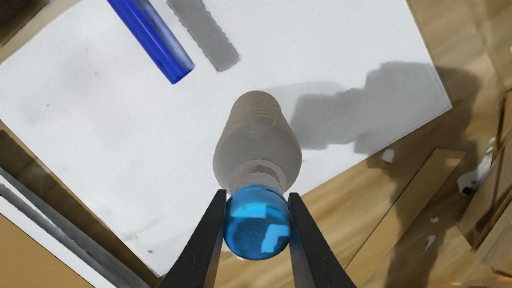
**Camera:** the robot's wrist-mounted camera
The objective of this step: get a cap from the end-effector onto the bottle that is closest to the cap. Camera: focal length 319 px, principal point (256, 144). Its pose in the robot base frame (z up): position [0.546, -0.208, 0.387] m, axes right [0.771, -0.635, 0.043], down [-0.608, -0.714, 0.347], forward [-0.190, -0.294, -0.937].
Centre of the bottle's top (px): (257, 193)
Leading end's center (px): (256, 213)
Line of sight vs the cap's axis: 33°
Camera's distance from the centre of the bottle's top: 18.1 cm
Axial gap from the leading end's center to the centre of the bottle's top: 24.2 mm
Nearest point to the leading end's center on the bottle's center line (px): (260, 217)
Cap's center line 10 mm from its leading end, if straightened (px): (257, 225)
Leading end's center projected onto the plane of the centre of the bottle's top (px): (254, 189)
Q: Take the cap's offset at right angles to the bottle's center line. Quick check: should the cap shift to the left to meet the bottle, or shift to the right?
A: It should shift to the right.
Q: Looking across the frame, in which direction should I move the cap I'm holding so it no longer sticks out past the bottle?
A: To the right.
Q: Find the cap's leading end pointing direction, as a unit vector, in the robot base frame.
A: [0.01, 0.01, -1.00]
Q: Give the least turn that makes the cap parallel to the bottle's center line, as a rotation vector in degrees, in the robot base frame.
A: [-1, 0, 0]
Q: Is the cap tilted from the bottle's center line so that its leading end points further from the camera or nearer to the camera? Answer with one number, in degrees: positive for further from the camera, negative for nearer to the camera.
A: -1
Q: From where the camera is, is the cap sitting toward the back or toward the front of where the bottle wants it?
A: front
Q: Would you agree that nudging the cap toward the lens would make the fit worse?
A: Yes
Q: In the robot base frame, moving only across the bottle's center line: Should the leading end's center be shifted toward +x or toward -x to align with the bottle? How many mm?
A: -x, 0.2 mm
